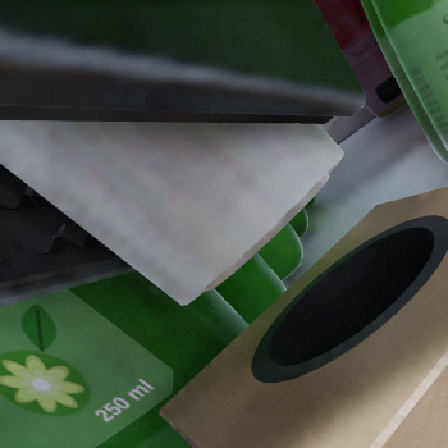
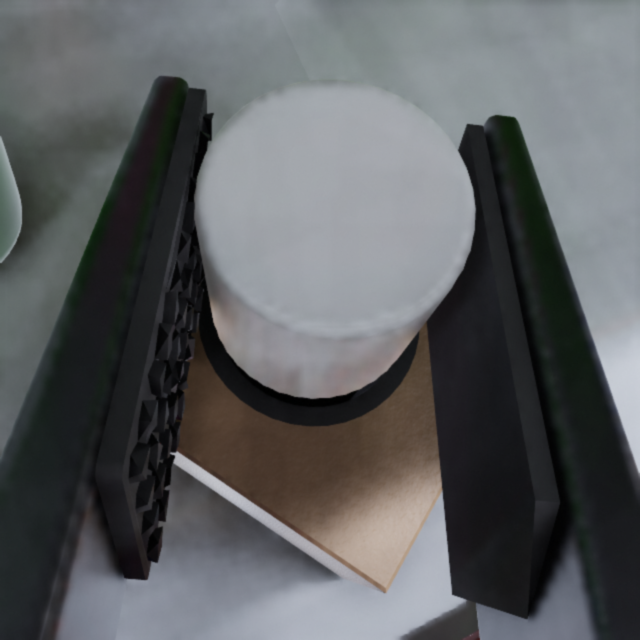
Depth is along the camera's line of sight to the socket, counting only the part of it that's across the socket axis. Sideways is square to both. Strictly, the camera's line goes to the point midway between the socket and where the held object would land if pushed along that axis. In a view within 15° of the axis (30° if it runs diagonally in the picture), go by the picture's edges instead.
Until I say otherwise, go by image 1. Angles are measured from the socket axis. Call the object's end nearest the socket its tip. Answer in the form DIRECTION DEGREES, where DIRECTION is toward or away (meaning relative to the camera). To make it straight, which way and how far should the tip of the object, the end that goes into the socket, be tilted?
away 4.5

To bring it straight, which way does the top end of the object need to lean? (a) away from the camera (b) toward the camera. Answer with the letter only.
b

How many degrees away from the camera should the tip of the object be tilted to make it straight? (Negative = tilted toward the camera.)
4.5°

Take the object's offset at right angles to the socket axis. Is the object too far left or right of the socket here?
left

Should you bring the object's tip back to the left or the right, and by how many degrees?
The left, 5.2°

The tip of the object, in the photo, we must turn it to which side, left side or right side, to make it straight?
left

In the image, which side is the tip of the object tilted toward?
Right
